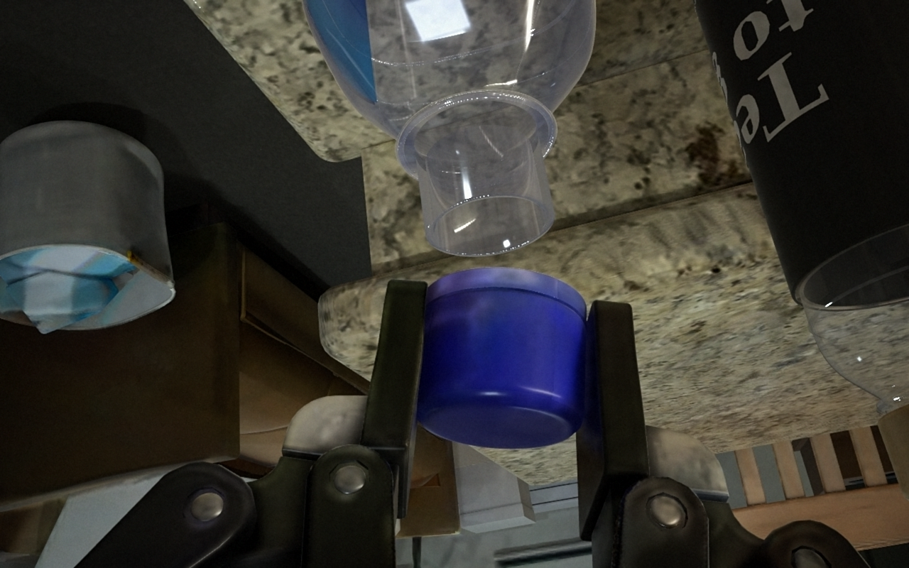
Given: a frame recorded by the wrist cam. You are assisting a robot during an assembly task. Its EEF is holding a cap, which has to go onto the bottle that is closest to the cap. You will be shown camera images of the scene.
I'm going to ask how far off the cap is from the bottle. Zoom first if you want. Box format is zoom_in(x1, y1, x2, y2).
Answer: zoom_in(300, 70, 640, 410)
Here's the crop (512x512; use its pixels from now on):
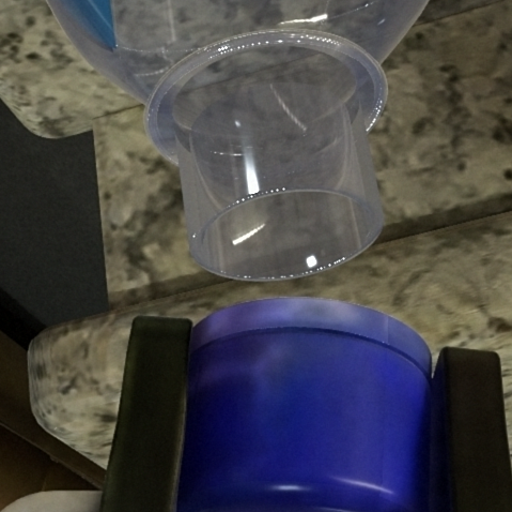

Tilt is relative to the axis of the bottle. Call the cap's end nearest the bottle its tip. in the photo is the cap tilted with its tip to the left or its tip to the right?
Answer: right

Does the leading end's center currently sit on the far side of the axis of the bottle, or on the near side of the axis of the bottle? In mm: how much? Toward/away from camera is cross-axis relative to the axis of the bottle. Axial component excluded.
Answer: 1.8 mm to the far side

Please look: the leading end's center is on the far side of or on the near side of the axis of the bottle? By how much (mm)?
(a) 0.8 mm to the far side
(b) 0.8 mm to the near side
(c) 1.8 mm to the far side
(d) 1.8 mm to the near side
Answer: c

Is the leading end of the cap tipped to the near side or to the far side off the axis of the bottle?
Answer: Far side

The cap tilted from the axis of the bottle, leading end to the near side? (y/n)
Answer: No
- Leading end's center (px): (307, 357)
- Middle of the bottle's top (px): (286, 235)
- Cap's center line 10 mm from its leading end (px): (302, 431)
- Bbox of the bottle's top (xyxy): [189, 183, 383, 281]
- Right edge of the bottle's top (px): (384, 219)
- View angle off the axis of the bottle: 62 degrees
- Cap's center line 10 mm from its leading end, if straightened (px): (319, 433)
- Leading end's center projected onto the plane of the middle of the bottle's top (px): (288, 242)
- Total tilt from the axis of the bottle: 13 degrees
